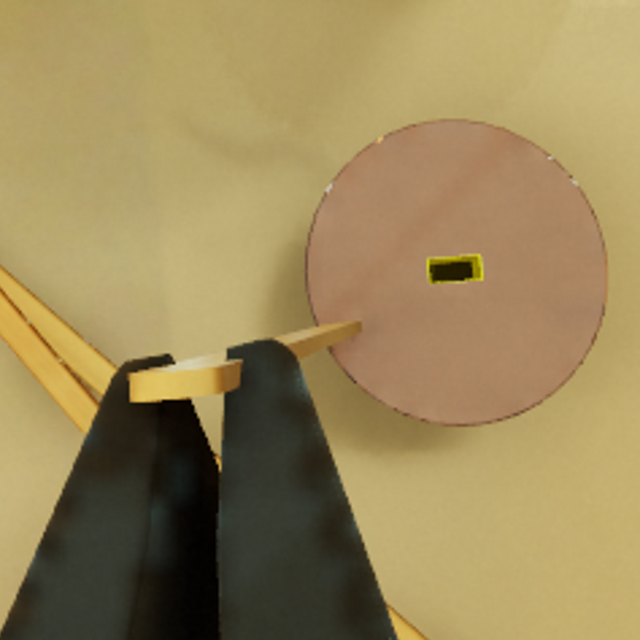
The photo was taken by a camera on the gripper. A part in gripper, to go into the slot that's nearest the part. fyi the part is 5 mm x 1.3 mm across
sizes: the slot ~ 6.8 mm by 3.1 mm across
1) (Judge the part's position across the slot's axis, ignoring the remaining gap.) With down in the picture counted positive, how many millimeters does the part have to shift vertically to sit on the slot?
-7.6 mm
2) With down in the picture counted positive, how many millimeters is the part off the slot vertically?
7.6 mm
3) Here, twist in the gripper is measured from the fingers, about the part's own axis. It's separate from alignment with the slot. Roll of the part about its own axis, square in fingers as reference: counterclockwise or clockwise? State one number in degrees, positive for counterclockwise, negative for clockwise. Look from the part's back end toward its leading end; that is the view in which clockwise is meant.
-6
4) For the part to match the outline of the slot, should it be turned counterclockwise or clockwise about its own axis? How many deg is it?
1° clockwise
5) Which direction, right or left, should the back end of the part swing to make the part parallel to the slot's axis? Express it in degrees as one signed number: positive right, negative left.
1
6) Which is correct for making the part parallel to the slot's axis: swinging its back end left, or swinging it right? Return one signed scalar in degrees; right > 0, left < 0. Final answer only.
1
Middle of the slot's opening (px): (454, 269)
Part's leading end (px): (344, 327)
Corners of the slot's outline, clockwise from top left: (428, 259), (478, 255), (481, 279), (430, 283)
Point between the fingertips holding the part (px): (225, 408)
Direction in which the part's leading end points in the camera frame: [0.13, 0.22, 0.97]
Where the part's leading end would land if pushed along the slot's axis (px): (344, 327)
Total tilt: 1°
